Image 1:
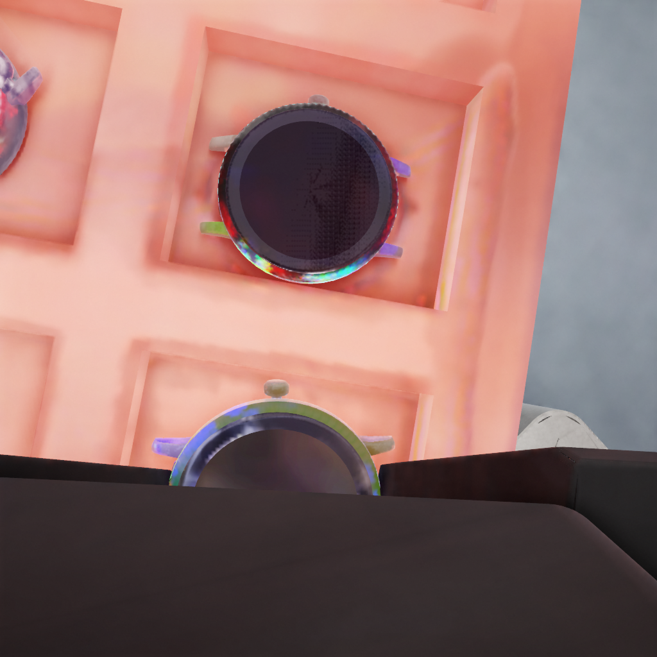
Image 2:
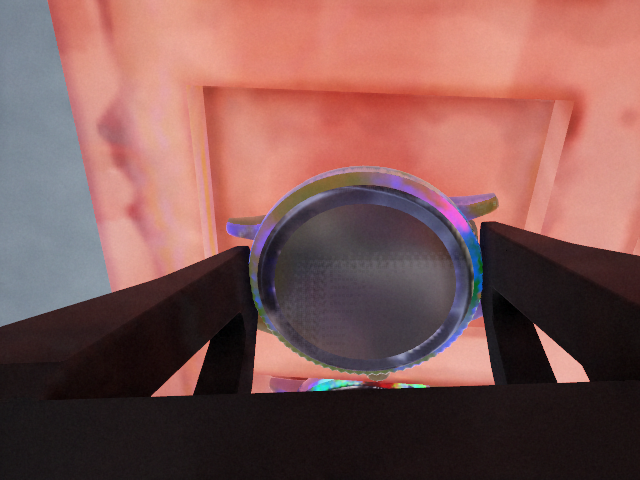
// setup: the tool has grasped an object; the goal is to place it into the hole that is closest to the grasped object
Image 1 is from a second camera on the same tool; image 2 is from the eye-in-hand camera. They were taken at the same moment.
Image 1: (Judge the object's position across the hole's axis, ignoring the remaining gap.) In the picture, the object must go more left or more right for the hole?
More left
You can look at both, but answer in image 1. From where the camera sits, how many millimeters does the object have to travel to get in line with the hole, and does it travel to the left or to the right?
0.7 mm, to the left
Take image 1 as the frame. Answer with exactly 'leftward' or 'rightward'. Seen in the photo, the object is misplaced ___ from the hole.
rightward
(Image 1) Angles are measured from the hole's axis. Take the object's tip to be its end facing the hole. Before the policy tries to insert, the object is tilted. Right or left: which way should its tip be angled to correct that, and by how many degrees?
Left, 2 degrees
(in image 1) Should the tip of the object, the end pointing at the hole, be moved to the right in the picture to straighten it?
No
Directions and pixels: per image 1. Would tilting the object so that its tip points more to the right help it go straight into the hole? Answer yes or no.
no
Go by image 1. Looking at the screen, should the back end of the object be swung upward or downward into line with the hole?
upward
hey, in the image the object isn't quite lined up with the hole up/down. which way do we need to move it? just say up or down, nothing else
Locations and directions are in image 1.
down
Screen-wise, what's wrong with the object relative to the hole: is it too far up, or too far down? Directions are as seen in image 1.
It's too far up on the screen.
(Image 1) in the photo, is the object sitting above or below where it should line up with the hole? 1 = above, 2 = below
1
